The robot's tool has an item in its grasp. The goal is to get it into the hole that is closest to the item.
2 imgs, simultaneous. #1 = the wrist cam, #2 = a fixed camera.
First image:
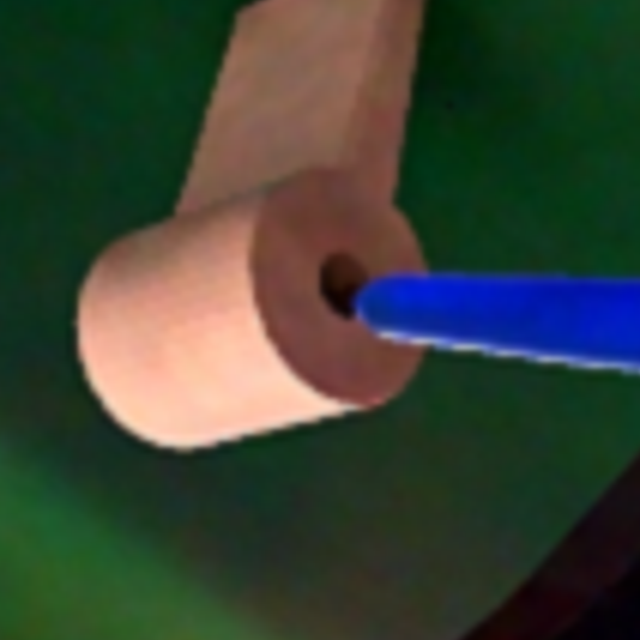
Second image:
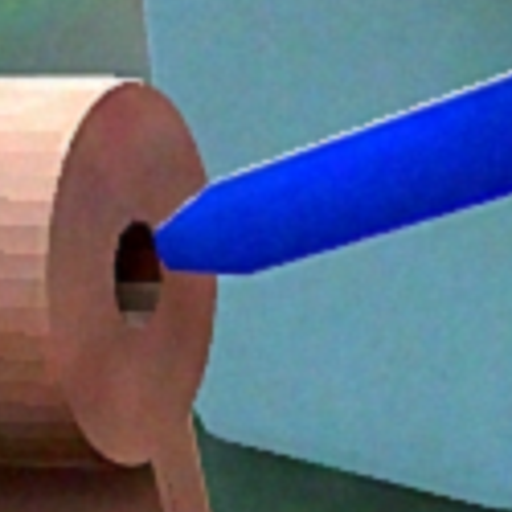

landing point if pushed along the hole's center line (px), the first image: [347, 309]
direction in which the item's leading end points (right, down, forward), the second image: [-0.92, 0.27, 0.27]
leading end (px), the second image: [167, 249]

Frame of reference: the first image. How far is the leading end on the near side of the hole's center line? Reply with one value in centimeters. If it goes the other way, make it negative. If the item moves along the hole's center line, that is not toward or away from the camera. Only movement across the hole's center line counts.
0.07
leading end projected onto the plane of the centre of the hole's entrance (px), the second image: [124, 248]
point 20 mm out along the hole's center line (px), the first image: [475, 245]
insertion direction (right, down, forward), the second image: [-0.98, -0.04, 0.21]
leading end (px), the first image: [366, 304]
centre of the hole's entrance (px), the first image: [345, 285]
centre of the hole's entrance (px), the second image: [138, 274]
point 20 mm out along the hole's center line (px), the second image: [413, 281]
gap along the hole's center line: 0.31 cm

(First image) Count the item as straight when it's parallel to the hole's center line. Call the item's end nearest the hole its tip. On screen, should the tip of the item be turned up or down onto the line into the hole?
down

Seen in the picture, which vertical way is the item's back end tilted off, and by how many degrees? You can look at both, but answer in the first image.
Down, 10°
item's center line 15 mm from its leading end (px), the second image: [362, 184]

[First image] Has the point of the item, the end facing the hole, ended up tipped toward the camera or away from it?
Away from it

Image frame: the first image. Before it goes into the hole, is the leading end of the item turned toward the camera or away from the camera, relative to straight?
away
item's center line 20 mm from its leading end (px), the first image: [470, 312]

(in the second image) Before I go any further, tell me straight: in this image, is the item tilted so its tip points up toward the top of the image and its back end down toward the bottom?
No

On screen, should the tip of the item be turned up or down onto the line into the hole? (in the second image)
up
